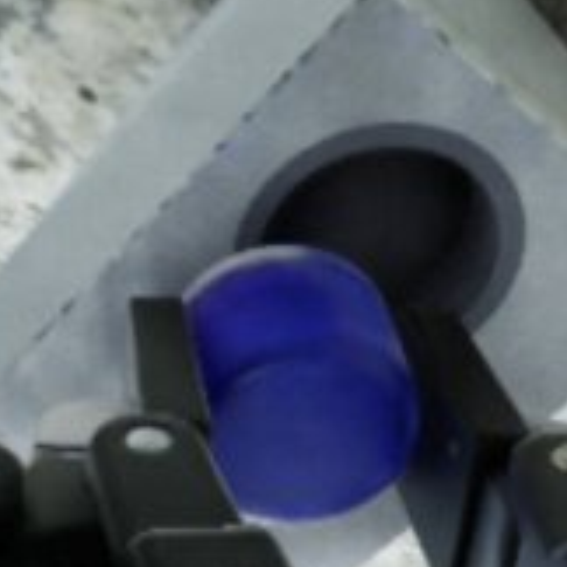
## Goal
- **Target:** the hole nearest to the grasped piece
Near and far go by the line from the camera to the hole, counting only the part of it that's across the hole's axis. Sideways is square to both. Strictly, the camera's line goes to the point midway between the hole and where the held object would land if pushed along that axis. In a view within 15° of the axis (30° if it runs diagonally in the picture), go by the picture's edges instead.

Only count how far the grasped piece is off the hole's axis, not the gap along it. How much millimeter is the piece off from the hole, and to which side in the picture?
16.4 mm to the left
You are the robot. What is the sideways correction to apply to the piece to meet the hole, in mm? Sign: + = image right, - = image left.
+16.4 mm
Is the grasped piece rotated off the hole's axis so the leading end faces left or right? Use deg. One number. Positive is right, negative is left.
0
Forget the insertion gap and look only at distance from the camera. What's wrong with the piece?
Too far from the camera.
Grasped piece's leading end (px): (276, 342)
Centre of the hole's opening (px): (377, 256)
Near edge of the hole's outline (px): (345, 155)
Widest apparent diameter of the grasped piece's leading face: 227 px
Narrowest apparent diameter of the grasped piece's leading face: 186 px
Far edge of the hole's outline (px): (406, 348)
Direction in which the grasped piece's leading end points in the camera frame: [0.05, -0.52, 0.85]
